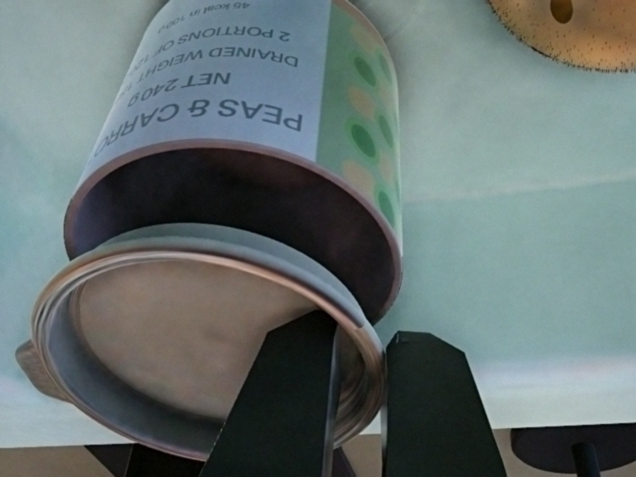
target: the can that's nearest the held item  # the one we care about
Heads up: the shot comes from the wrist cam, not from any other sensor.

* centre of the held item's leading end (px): [219, 335]
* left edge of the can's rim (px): [71, 241]
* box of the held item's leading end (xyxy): [67, 221, 370, 420]
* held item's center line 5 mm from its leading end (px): [213, 356]
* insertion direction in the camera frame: [0.06, -0.74, 0.67]
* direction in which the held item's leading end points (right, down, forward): [0.09, -0.67, 0.73]
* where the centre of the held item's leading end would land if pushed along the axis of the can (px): [224, 305]
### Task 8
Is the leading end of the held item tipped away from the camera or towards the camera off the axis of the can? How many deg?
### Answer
away, 5°
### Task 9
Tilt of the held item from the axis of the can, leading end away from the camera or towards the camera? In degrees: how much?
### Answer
away, 5°
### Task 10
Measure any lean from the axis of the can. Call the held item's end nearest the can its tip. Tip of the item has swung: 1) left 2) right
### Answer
2
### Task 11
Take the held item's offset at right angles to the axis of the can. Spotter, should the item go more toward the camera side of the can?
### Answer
Yes
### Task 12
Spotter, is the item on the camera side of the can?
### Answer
No
